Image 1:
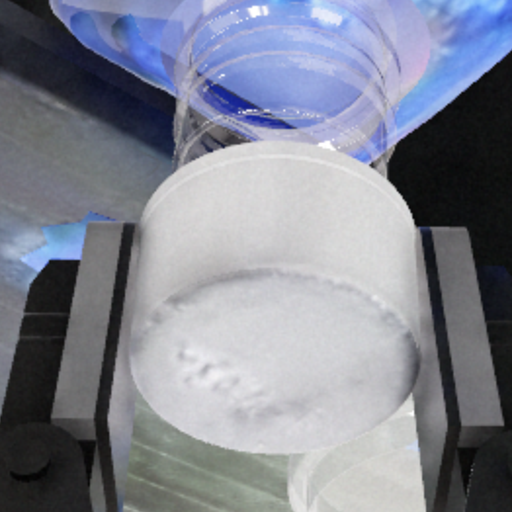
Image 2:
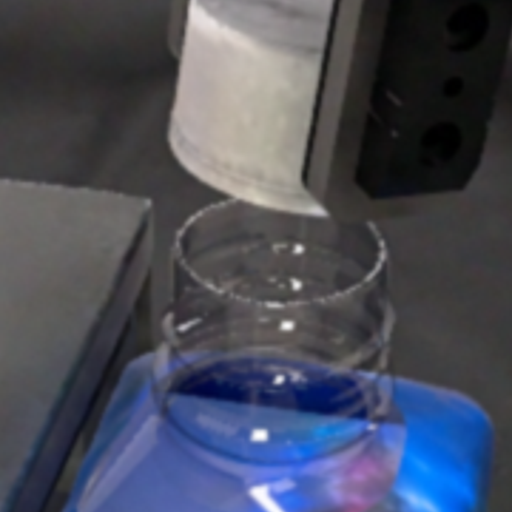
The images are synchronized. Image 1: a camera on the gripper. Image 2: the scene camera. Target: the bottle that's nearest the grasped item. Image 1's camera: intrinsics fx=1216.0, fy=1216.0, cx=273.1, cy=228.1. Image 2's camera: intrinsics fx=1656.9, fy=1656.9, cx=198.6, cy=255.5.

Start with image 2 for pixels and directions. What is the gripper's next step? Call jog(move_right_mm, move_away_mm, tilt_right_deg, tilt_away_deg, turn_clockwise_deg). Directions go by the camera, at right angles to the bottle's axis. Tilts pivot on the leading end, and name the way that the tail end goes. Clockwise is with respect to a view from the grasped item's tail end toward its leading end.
jog(-3.5, -1.5, -6, -2, 0)
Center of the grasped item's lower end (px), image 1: [277, 247]
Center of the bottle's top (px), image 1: [278, 185]
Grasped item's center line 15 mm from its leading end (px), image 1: [275, 323]
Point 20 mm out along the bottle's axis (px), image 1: [273, 285]
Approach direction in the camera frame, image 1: [0.04, -0.76, 0.65]
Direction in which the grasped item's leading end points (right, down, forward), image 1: [0.02, -0.69, 0.72]
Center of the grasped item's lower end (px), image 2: [306, 149]
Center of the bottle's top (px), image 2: [280, 245]
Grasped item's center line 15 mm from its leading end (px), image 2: [320, 55]
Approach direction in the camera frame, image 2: [0.01, 0.85, 0.52]
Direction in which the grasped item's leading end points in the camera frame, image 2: [-0.10, 0.86, 0.50]
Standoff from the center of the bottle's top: 15.8 mm
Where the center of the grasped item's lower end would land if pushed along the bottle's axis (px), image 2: [303, 241]
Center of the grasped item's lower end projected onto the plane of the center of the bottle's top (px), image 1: [281, 168]
